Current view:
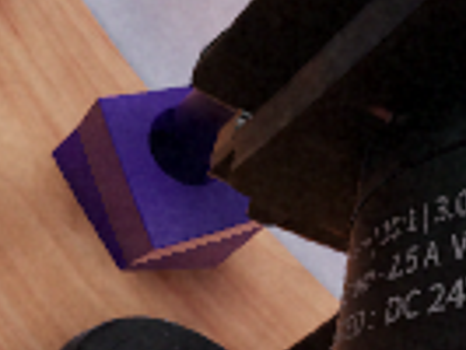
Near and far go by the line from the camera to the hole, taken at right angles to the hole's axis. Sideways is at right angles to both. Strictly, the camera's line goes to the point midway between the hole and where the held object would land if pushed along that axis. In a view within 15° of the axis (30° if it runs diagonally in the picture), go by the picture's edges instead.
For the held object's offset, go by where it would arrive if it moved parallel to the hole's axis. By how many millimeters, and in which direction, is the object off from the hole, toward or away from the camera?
9.0 mm away from the camera
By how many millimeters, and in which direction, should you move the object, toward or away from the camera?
9.0 mm toward the camera
